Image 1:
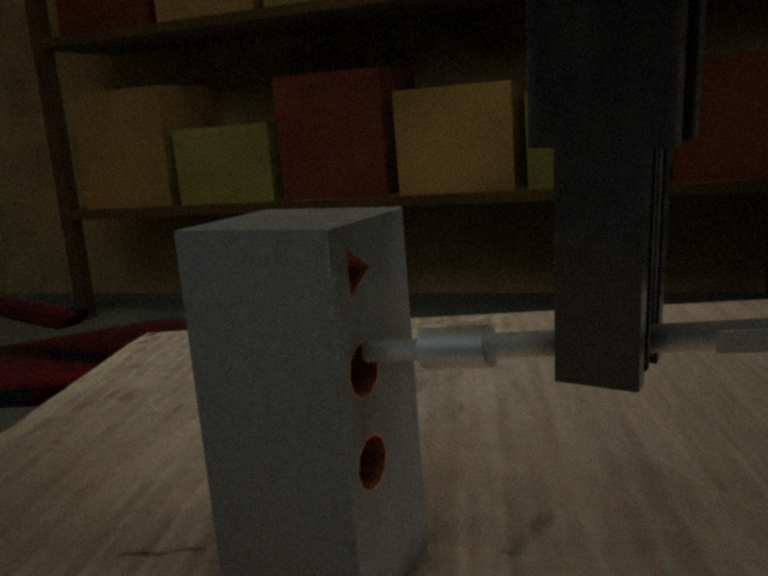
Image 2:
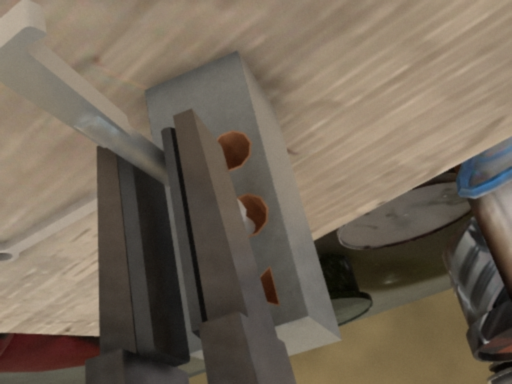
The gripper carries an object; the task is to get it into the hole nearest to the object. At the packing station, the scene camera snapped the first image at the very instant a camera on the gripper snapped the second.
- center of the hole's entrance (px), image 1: (364, 369)
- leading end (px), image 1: (367, 351)
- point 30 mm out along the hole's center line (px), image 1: (488, 380)
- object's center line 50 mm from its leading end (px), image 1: (584, 341)
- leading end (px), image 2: (247, 227)
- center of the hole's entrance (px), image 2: (246, 215)
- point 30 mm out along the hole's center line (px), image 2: (204, 175)
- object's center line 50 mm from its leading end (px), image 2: (175, 176)
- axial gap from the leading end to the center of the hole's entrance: 1 mm
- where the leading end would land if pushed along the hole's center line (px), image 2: (249, 228)
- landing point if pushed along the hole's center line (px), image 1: (363, 351)
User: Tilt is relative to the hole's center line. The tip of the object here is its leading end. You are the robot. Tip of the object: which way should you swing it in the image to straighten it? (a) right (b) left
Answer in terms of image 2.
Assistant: a
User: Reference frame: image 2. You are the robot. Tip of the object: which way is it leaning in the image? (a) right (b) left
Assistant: b
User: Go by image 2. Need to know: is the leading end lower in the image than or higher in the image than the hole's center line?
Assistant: lower
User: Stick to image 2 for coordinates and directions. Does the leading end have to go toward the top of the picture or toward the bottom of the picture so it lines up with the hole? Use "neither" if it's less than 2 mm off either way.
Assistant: up
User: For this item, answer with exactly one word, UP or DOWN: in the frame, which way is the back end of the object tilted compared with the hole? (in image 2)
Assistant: DOWN
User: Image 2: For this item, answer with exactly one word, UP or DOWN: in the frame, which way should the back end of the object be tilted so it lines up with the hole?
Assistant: UP
